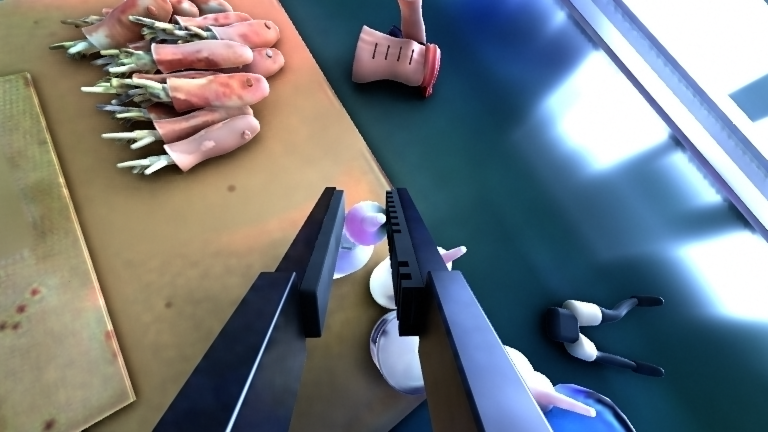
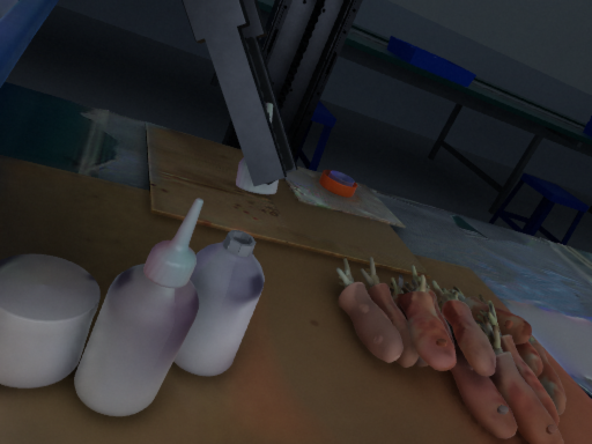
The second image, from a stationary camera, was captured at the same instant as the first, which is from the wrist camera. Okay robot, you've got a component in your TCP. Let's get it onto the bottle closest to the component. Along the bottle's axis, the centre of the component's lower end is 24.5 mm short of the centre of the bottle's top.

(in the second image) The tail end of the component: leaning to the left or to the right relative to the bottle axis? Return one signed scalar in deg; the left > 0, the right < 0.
12
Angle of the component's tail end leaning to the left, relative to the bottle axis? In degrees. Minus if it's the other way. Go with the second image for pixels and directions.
12
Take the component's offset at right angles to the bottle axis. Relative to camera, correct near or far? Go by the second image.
Far
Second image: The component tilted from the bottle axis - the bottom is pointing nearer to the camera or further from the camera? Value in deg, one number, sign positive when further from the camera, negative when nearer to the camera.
-2
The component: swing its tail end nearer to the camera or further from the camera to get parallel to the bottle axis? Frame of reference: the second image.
nearer
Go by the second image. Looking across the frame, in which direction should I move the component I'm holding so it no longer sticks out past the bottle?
To the right.
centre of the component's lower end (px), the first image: (364, 224)
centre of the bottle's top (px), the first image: (348, 234)
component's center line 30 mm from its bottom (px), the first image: (376, 219)
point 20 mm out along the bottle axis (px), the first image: (352, 223)
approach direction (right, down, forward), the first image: [-0.19, 0.30, 0.93]
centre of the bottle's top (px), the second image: (242, 237)
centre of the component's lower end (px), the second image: (256, 189)
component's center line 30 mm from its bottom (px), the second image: (268, 115)
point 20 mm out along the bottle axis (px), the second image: (258, 197)
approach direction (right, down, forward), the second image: [-0.38, 0.84, 0.39]
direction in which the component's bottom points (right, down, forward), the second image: [-0.18, 0.92, 0.36]
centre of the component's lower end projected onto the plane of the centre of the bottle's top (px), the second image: (235, 239)
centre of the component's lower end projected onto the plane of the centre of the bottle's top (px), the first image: (358, 238)
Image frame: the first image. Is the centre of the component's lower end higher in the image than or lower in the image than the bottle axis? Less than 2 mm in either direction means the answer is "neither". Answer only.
neither
